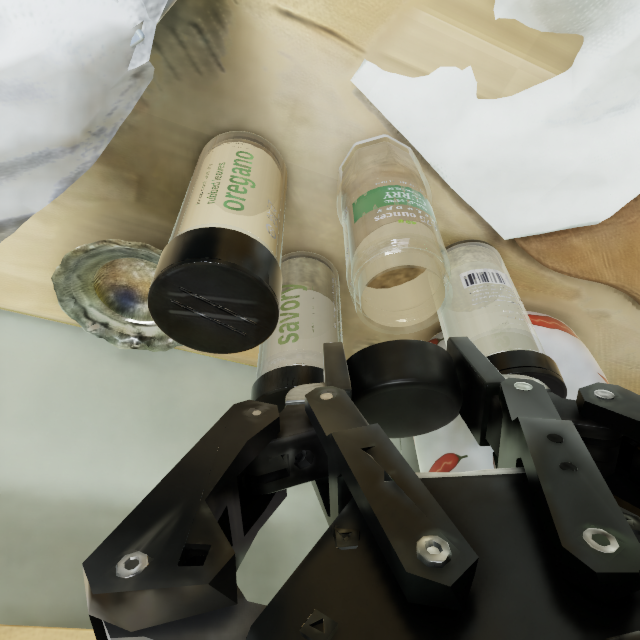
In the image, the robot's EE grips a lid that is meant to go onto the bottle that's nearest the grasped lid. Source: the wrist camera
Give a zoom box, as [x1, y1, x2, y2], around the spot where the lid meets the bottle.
[230, 220, 480, 470]
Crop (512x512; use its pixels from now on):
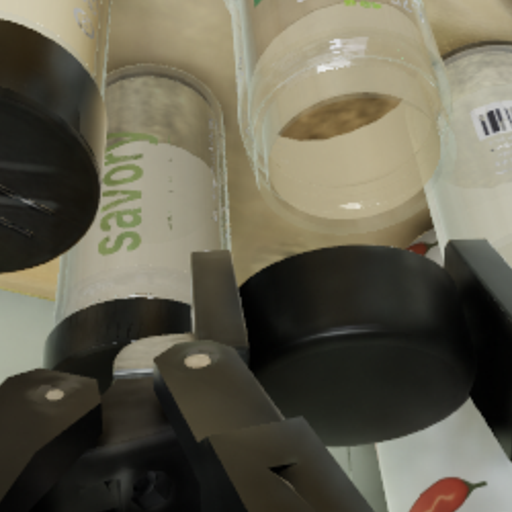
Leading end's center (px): x=339, y=311
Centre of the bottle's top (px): x=355, y=167
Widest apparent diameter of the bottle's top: 203 px
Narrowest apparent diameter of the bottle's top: 143 px
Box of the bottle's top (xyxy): [255, 88, 456, 234]
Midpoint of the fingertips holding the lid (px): x=334, y=292
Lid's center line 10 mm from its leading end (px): x=347, y=361
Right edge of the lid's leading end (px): x=458, y=293
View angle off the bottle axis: 44°
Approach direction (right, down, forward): [-0.01, -0.71, 0.70]
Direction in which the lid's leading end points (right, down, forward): [-0.03, -0.78, 0.62]
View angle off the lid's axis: 59°
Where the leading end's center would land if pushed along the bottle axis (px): x=323, y=207
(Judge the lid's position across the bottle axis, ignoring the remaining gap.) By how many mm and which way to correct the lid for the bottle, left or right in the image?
7 mm right
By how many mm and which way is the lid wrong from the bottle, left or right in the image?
7 mm left
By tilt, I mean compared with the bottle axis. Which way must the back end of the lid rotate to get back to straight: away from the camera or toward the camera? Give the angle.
Toward the camera, 6°
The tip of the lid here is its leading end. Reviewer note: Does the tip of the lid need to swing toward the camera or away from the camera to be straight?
The tip needs to swing 6° away from the camera.
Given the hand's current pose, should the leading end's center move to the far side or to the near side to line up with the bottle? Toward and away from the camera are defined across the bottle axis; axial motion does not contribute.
Near side
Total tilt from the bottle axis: 6°
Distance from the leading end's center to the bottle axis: 12 mm
